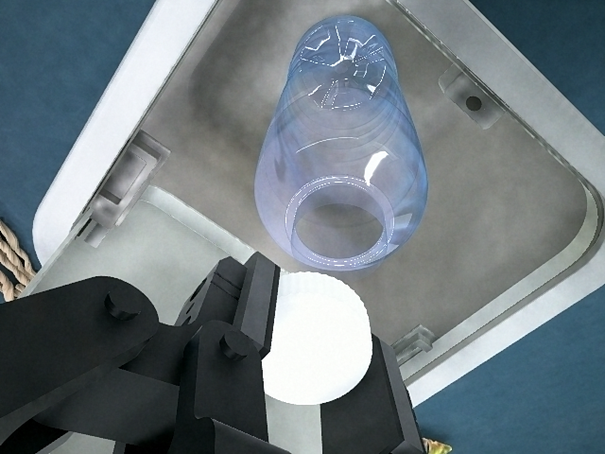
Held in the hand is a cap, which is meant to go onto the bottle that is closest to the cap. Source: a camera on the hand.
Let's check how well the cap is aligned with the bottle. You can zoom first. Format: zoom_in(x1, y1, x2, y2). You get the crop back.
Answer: zoom_in(150, 140, 460, 450)
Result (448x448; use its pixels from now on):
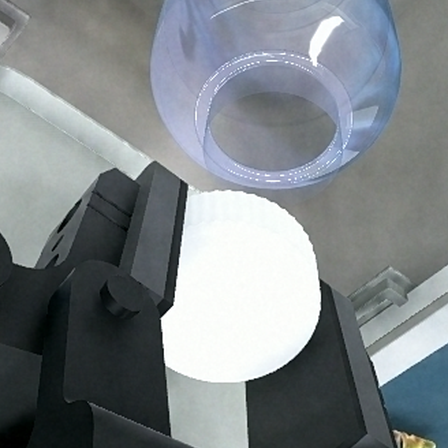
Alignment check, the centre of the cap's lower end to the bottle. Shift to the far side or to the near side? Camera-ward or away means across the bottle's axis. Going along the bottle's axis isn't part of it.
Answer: near side
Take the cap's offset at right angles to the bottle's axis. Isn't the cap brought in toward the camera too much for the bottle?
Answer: No
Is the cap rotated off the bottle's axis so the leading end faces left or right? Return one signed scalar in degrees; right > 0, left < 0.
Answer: -3
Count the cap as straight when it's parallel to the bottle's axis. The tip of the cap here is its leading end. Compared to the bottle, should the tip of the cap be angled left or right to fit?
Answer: Right.
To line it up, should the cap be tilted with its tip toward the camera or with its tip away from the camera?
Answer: Tilt it 11° with its tip toward the camera.
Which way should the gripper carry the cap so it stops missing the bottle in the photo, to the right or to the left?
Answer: It should carry it to the right.
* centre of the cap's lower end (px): (224, 270)
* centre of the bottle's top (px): (272, 123)
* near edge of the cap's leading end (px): (227, 189)
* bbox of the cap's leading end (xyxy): [133, 189, 315, 344]
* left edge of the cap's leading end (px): (133, 267)
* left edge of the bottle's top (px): (193, 118)
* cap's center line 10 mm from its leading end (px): (224, 305)
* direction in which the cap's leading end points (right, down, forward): [0.01, -0.38, 0.93]
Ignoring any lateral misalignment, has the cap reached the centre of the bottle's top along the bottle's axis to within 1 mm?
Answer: no
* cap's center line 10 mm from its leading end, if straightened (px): (220, 314)
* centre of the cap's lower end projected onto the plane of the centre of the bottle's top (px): (233, 179)
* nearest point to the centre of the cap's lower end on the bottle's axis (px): (271, 209)
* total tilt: 11°
